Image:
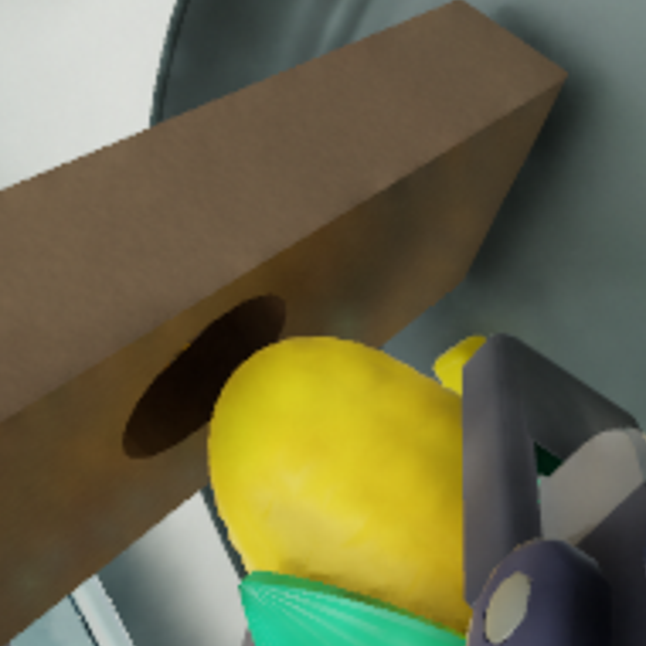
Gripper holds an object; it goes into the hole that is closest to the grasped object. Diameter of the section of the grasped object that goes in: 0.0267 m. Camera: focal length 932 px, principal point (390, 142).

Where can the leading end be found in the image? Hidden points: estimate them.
(241, 369)
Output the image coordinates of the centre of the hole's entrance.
(209, 376)
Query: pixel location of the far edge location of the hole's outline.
(233, 398)
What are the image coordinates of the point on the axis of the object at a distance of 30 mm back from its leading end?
(412, 543)
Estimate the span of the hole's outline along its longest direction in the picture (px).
220 px
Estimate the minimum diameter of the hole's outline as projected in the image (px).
71 px
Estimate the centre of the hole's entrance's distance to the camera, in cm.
12.8 cm
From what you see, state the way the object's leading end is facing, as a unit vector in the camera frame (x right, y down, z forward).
[-0.73, -0.61, 0.31]
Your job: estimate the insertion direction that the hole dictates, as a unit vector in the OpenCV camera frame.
[-0.73, -0.58, 0.36]
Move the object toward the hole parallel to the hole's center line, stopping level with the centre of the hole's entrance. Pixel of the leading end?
(225, 353)
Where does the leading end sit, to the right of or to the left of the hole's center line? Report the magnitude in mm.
right, 3.4 mm
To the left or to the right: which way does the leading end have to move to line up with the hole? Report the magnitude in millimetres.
left, 3.4 mm
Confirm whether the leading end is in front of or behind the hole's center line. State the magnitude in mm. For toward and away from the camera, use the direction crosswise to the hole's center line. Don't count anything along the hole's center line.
in front, 1.8 mm
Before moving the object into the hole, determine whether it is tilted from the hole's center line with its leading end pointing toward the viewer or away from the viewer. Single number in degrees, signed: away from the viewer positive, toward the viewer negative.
-4
